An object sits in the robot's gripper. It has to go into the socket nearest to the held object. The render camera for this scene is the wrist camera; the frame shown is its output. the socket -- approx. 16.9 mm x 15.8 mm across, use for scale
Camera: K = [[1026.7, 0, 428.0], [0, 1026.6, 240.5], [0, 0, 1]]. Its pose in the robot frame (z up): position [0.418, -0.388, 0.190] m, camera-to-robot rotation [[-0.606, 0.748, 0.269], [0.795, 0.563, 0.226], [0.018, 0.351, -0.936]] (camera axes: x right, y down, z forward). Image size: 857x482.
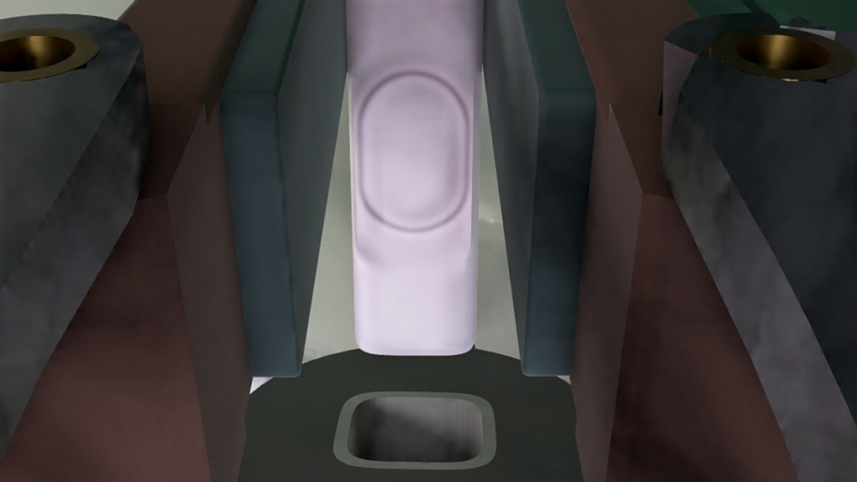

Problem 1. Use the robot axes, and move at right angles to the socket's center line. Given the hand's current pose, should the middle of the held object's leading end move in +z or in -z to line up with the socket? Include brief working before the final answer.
Move right ≈ 0.0 mm, along [-0.60, 0.80, 0.01]
Move away from the camera ≈ 3.8 mm, along [0.00, 0.01, -1.00]
z: 0.0 × 0.01 + 3.8 × -1.0 = -3.8 mm
Answer: -z

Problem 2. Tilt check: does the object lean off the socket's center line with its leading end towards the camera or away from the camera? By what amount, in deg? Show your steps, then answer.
If it were straight, the object would be seen about 64° from end-on
It's seen about 62° from end-on
Its tail end leans 64 - 62 = 2° towards the camera, so its leading end points away from the camera
Answer: away, 2°

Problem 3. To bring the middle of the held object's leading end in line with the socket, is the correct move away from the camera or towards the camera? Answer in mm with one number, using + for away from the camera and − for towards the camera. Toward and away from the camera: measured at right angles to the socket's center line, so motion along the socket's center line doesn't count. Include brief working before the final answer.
Leading end at (416, 334), socket at (416, 428)
Gap along the axis ≈ 15.0 mm
Pushed straight in, it lands at (416, 444)
Its miss has a component of 15.9 px towards the camera
Scale that way ≈ 4.22 px/mm
Offset = 15.9 / 4.22 = 3.8 mm
Answer: 3.8

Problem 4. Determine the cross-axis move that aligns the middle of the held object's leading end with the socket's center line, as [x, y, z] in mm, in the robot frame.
[0.0, 0.0, -3.8]

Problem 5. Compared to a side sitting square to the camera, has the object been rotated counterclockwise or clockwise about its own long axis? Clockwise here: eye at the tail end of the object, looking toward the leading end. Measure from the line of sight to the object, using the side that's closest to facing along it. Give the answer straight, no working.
clockwise

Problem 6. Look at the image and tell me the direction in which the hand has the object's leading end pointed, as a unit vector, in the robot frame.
[0.80, 0.61, -0.03]

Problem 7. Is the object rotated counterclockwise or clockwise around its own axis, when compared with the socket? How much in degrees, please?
counterclockwise, 1°
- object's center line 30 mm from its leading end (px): (415, 85)
